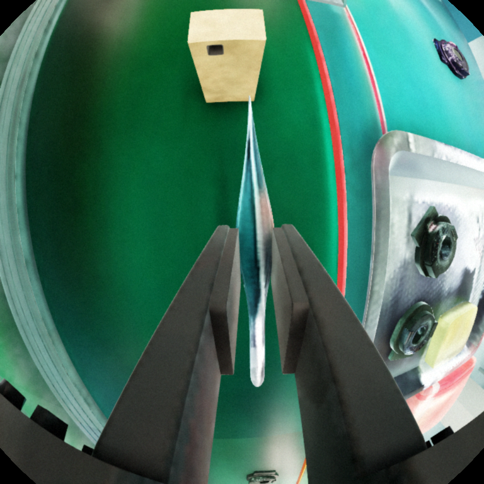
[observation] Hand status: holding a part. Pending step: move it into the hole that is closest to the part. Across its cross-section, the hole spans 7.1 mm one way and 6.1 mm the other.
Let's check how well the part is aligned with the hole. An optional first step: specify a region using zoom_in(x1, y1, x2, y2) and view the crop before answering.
zoom_in(150, 0, 360, 210)
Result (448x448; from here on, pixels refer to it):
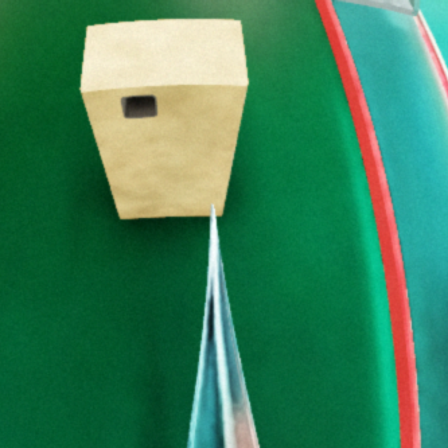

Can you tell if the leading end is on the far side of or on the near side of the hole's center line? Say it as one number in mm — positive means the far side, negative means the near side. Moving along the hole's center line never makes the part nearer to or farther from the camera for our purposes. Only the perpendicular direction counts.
-4

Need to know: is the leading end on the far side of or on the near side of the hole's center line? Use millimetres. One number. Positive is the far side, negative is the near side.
-4

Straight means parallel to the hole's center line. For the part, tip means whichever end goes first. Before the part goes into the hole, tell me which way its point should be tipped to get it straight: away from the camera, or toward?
Away

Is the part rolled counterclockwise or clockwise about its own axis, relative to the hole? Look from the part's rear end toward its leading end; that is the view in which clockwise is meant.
counterclockwise

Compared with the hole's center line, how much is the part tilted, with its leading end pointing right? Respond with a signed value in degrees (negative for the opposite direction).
-1
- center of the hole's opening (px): (139, 107)
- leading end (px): (212, 207)
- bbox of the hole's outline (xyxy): [121, 95, 156, 118]
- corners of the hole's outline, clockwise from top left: (121, 97), (154, 95), (156, 116), (125, 118)
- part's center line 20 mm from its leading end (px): (218, 316)
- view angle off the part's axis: 65°
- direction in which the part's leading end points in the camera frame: [-0.04, -0.98, -0.21]
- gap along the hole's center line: 27 mm
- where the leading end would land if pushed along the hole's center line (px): (206, 93)
